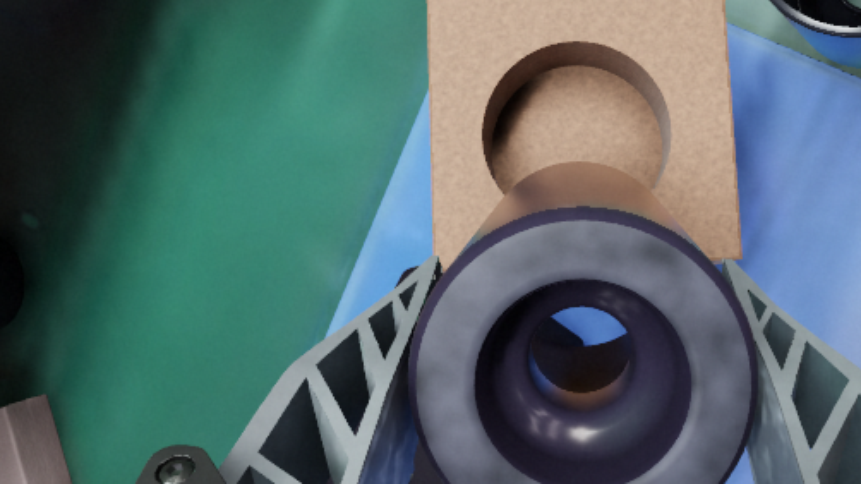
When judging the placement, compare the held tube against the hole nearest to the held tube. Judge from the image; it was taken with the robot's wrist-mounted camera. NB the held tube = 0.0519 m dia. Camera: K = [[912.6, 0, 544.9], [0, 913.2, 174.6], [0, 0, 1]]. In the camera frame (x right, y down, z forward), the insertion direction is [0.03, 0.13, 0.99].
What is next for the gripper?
Tilt the held tube's rear end 12° up in the image, pivoting on its leading end. Shift the held tube 1 mm left and 35 mm up in the image. Then slide it straight in.

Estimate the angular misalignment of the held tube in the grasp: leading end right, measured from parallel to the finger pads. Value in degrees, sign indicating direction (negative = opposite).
0

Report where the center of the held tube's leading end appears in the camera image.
[579, 258]

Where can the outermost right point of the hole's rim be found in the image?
[671, 132]

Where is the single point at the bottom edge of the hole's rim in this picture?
[576, 228]

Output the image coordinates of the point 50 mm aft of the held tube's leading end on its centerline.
[580, 297]

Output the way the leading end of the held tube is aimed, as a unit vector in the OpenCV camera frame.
[0.03, -0.08, 1.00]

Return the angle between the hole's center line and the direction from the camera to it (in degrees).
10°

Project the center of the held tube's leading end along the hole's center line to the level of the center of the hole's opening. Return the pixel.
[579, 259]
